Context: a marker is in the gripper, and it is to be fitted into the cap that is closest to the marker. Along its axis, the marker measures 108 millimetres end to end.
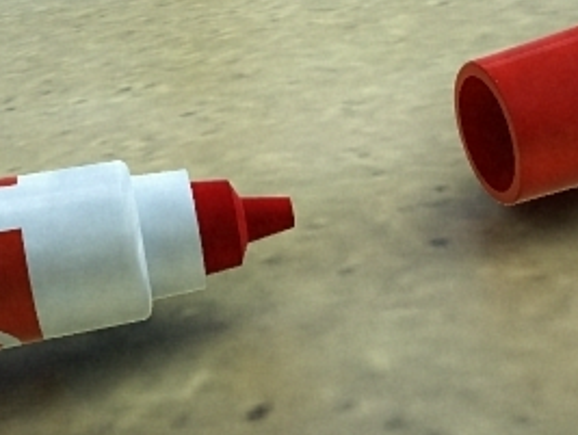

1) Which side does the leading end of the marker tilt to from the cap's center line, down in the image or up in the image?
down
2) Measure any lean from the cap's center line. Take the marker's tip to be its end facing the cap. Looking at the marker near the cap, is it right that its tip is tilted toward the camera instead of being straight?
Yes
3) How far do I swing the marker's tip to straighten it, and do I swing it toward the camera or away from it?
6°, away from the camera
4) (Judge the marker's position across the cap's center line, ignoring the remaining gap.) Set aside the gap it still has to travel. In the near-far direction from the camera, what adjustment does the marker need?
Move it farther from the camera.
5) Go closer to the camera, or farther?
Farther.
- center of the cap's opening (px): (486, 134)
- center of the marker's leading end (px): (291, 212)
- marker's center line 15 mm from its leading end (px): (146, 237)
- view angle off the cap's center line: 68°
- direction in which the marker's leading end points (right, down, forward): [0.97, -0.16, 0.17]
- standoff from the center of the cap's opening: 24.1 mm
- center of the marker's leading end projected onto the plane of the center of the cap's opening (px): (499, 148)
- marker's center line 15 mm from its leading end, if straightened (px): (151, 254)
